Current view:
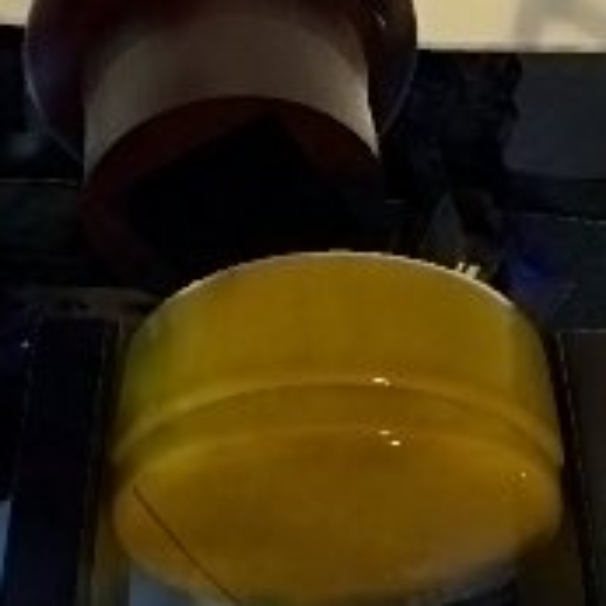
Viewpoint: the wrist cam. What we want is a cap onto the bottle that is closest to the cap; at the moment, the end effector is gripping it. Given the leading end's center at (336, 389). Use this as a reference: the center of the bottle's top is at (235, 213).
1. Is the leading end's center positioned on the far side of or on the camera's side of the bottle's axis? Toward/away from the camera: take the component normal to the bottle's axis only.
Far side
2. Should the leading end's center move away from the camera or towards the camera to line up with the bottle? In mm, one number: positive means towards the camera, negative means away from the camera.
2.1
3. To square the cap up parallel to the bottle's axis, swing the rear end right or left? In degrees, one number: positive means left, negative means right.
-6
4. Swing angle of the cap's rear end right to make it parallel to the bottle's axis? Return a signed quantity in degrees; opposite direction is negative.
6
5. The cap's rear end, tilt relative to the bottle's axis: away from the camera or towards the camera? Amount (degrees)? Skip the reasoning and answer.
Away, 1°
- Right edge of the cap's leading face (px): (544, 385)
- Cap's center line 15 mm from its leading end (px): (336, 534)
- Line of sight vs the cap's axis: 57°
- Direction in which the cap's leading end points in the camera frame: [0.04, -0.86, 0.51]
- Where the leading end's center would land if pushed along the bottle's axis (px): (310, 217)
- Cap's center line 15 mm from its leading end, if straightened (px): (355, 532)
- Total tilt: 6°
